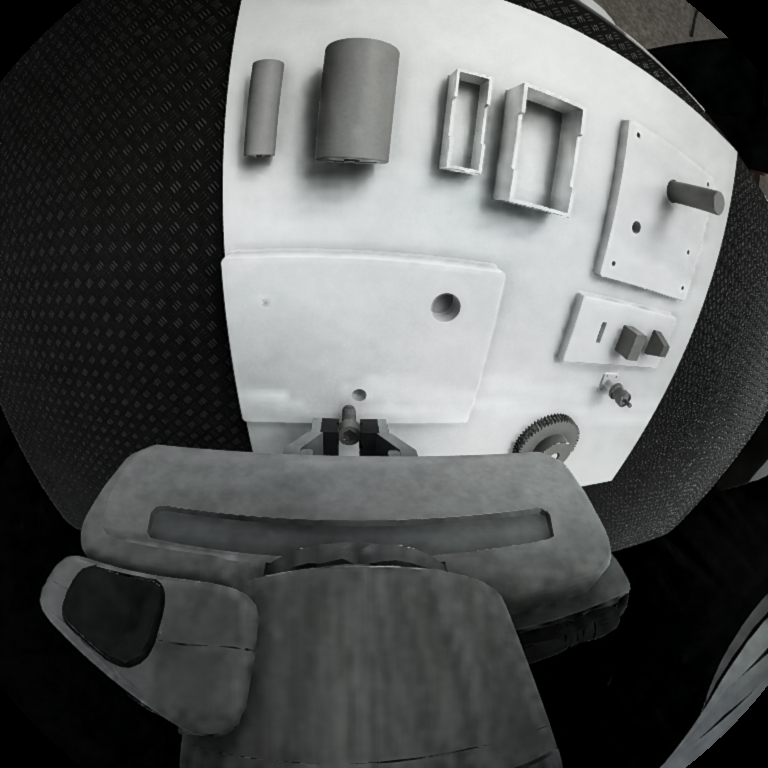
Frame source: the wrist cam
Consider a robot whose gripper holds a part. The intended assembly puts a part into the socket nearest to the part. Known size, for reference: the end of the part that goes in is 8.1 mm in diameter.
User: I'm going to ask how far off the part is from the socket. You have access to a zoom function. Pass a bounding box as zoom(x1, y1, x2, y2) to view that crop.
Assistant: zoom(320, 370, 420, 470)
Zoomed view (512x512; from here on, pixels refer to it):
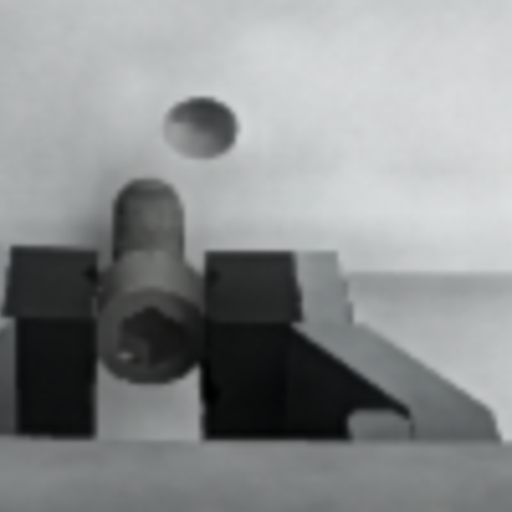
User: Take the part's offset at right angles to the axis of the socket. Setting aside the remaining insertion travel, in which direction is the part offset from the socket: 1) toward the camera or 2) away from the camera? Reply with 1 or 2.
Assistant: 2
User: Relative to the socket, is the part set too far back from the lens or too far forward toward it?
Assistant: Too far back from the lens, 9.2 mm.
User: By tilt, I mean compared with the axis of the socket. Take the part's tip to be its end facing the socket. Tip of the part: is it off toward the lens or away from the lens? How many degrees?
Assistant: Away from the lens, 9°
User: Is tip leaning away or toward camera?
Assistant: away
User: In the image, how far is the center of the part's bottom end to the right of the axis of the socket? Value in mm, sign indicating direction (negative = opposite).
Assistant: -6.6
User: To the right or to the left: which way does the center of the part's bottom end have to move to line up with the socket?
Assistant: right
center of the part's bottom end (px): [148, 207]
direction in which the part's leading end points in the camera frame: [-0.10, -0.42, 0.90]
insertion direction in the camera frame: [-0.11, -0.55, 0.83]
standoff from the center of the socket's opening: 2.4 mm
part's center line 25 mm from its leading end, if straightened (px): [154, 349]
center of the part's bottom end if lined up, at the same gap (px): [200, 142]
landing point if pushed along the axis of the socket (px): [147, 195]
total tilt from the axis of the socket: 9°
